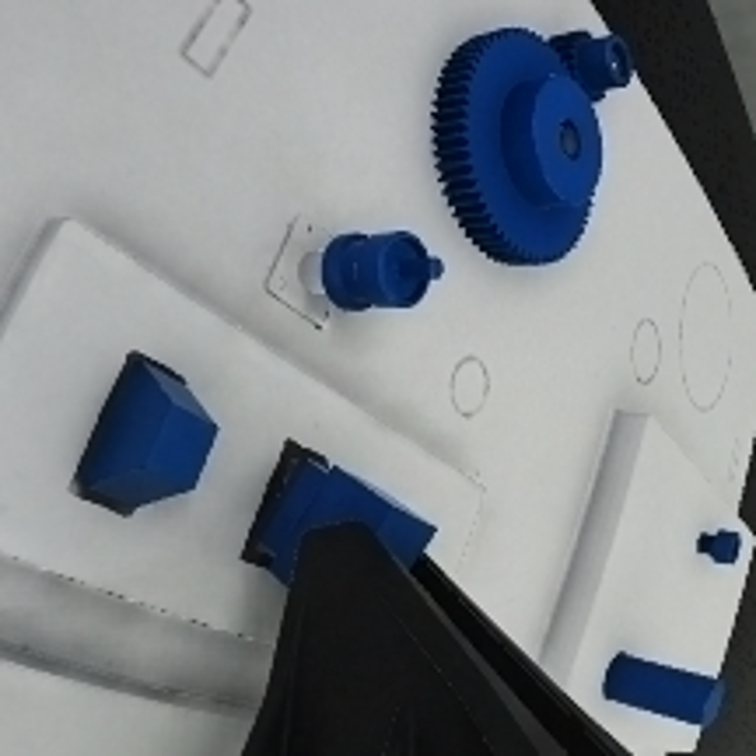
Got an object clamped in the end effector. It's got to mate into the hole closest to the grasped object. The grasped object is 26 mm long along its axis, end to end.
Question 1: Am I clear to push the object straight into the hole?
No. Swing the object's tail end 16° toward the top of the picture, pivoting on its leading end. Move the object 2 mm toward the bottom of the picture and 3 mm to the far side. Then push it straight in.
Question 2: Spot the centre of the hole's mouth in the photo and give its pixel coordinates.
(293, 511)
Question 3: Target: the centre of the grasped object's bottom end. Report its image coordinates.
(293, 502)
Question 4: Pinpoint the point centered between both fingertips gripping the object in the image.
(361, 537)
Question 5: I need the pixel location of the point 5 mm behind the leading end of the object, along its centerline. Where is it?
(308, 514)
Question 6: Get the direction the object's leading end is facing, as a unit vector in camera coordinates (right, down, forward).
[-0.61, -0.30, 0.73]
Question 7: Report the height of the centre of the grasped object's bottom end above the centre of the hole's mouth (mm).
3 mm
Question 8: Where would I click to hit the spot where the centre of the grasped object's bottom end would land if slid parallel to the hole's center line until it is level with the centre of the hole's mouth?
(283, 499)
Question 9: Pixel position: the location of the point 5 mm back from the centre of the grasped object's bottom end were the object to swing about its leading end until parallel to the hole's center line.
(310, 507)
